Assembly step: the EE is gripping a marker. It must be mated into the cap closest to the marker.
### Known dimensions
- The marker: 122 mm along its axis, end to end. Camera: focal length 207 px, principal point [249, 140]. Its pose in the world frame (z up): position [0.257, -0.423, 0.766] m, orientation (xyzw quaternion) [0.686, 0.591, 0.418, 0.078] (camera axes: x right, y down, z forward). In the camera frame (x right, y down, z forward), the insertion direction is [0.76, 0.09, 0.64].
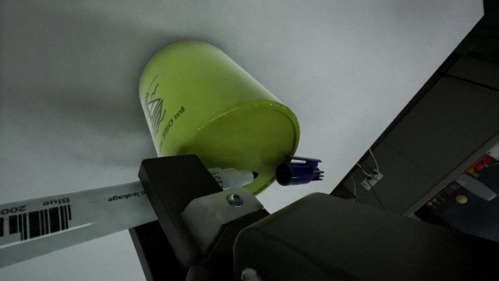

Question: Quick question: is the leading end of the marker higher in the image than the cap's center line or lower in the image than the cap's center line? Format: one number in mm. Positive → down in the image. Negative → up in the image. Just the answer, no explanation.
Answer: 0.0
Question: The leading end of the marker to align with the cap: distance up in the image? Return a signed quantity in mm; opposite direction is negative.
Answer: 0.0
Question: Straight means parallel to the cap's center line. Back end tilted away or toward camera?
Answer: toward
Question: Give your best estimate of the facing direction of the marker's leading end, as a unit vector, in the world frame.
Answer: [0.44, 0.88, -0.17]
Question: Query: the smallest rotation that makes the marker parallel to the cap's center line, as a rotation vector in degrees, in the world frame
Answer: [9, -5, -1]
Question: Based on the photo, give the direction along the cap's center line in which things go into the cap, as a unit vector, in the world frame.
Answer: [0.46, 0.89, 0.01]
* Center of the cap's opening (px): [283, 173]
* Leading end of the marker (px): [257, 174]
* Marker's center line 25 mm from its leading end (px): [224, 182]
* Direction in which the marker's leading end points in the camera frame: [0.67, -0.03, 0.74]
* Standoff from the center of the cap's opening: 23.0 mm
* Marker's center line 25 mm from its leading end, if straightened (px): [220, 175]
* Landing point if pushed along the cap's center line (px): [283, 173]
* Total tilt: 10.2 deg
